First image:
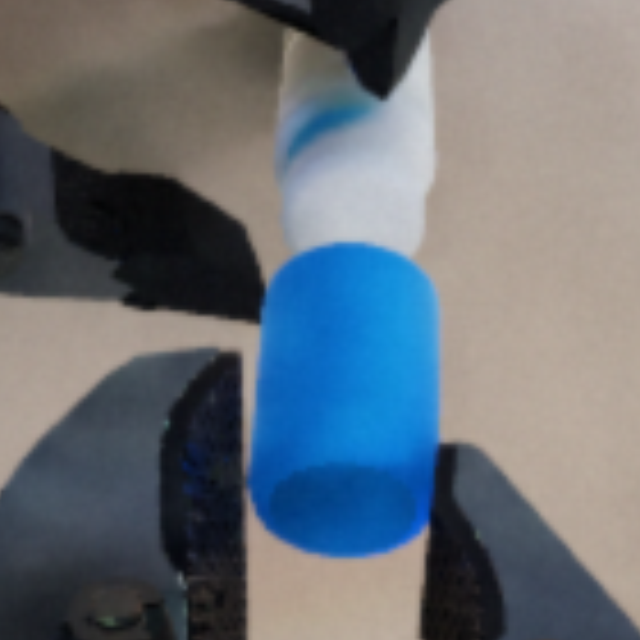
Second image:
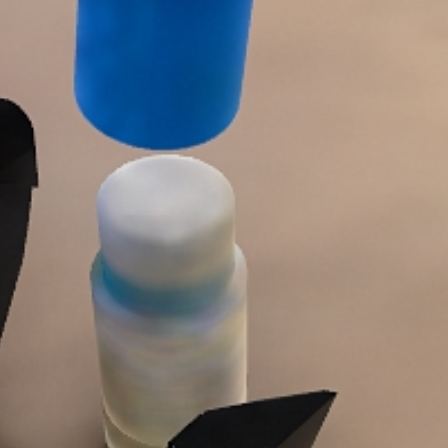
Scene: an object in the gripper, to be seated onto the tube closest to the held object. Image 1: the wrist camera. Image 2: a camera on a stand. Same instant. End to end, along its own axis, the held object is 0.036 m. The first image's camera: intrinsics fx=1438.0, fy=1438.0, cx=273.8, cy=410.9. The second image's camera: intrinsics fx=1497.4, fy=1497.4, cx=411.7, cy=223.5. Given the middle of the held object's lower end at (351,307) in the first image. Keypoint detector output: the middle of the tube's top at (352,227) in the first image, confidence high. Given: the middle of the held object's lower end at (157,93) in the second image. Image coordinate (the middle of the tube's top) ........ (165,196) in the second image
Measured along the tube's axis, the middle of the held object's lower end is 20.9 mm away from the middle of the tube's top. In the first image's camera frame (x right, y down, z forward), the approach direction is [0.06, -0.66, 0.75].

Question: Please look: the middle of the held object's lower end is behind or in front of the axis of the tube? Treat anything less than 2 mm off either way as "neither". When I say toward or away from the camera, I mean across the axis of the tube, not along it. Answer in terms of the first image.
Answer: neither
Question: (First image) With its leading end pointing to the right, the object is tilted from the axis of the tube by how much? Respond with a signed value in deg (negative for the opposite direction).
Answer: +0.6
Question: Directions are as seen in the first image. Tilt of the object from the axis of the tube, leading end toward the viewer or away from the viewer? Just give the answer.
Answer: Toward
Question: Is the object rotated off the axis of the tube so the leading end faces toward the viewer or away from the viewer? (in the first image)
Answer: Toward
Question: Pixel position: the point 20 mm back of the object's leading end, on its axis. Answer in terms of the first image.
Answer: (346,413)
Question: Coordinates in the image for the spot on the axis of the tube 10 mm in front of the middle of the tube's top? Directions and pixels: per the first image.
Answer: (351,265)
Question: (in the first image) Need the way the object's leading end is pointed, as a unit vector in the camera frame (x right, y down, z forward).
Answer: [0.06, -0.74, 0.67]
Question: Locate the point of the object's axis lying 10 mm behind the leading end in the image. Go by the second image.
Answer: (162,42)
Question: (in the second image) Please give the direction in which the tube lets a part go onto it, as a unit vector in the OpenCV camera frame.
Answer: [-0.08, 0.71, 0.69]
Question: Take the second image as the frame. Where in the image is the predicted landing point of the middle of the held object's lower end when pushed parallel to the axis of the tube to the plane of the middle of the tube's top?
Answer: (162,194)
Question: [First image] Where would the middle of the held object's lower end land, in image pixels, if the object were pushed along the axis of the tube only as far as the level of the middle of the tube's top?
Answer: (353,224)
